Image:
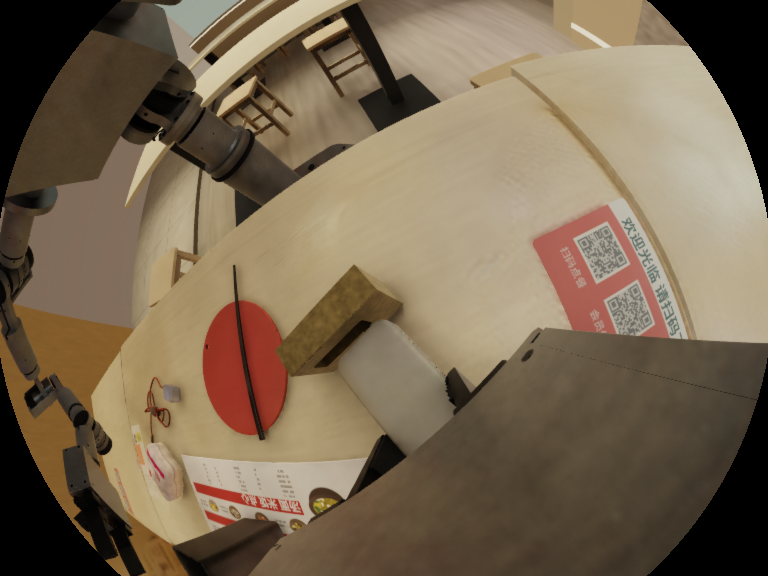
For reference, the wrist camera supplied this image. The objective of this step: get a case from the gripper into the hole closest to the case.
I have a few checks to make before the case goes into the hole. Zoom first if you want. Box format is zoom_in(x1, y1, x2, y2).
zoom_in(240, 230, 480, 470)
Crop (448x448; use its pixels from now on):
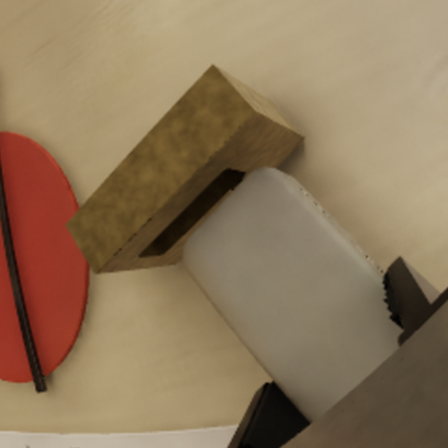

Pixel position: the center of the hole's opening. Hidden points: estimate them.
(191, 215)

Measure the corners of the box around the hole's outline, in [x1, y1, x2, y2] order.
[135, 167, 247, 257]

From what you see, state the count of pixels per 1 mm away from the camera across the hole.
0.8

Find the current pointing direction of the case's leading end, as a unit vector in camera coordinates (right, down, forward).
[-0.62, -0.61, 0.50]

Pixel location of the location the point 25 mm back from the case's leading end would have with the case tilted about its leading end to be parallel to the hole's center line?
(265, 255)

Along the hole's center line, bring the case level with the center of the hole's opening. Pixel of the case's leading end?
(210, 187)

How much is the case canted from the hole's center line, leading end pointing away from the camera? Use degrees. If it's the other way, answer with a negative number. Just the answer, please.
7

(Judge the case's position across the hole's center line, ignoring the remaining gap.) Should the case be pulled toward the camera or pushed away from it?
pushed
